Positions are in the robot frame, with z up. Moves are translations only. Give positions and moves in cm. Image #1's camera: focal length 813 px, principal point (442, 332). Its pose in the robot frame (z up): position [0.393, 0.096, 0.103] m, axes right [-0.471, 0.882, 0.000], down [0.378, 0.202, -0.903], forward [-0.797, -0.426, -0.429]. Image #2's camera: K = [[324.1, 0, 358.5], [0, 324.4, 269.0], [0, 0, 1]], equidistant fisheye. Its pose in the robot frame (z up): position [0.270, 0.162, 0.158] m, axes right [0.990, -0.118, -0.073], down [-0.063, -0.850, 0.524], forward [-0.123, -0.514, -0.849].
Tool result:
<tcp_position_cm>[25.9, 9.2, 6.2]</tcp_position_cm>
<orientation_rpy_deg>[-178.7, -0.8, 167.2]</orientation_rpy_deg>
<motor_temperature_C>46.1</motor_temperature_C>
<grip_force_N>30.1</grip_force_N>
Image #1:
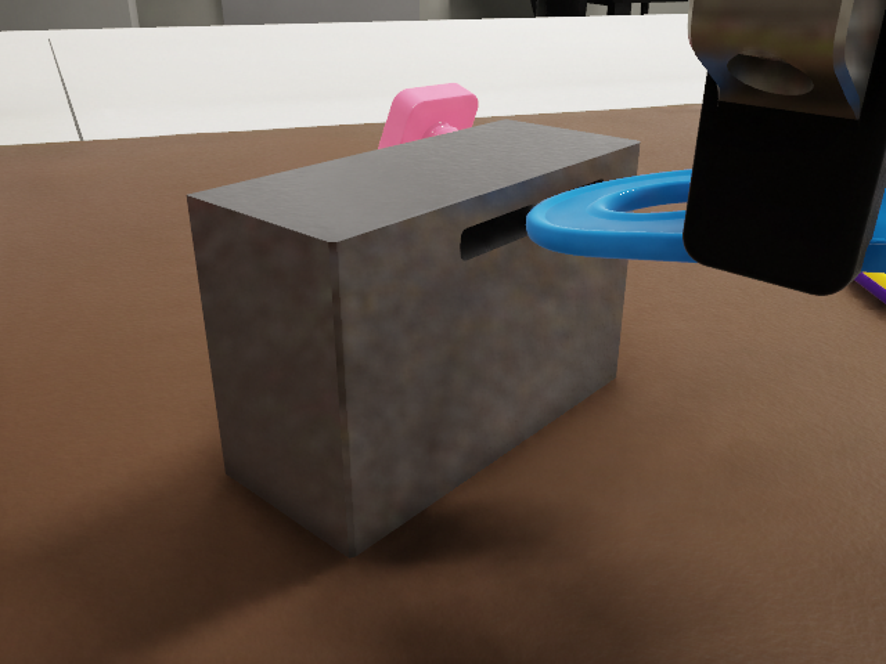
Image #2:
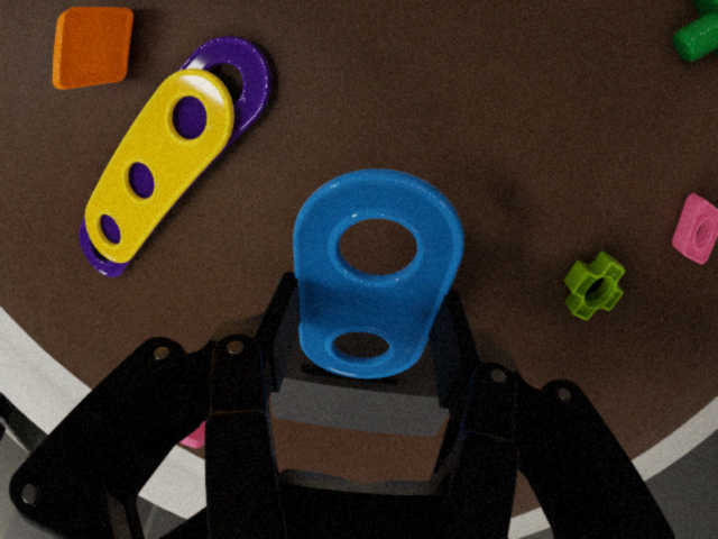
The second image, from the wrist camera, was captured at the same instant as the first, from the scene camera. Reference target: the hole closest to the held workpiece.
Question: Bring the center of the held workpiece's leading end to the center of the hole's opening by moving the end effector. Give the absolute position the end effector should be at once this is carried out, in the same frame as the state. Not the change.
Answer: [25.5, 8.8, 5.8]
